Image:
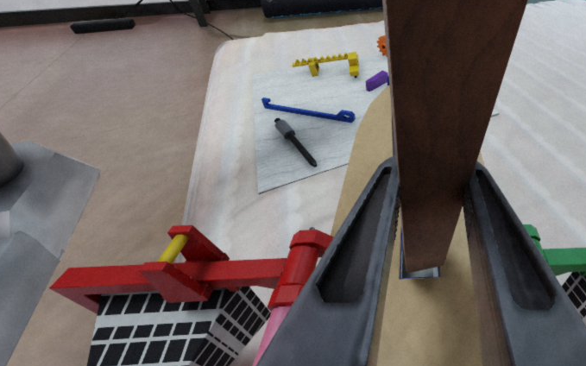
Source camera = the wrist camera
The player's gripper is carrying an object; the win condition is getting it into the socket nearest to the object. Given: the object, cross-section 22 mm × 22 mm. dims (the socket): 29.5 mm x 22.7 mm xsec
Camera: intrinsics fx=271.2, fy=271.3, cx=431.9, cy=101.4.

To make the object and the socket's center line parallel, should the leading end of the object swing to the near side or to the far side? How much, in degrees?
Near side, 11°
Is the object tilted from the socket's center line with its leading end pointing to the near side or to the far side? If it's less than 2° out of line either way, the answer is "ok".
Far side
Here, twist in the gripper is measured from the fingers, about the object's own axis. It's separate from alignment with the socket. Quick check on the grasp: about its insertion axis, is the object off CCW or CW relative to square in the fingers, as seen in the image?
CCW
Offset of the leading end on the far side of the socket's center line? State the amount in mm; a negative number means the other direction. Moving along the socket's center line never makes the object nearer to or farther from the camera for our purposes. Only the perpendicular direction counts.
-3.4
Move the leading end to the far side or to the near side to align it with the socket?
Far side
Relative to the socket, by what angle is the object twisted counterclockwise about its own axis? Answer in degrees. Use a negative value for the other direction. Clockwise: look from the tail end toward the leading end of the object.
8
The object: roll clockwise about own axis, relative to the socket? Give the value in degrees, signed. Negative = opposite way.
-8
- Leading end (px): [422, 249]
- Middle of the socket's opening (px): [419, 250]
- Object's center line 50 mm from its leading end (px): [424, 218]
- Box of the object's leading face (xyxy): [402, 227, 443, 273]
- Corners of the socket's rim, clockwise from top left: [401, 227], [436, 226], [440, 277], [399, 278]
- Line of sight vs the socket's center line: 26°
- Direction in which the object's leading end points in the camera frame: [-0.05, 0.69, 0.72]
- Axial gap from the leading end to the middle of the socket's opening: 8.4 mm
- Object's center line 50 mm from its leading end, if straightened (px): [425, 199]
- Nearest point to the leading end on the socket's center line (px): [419, 243]
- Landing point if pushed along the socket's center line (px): [421, 256]
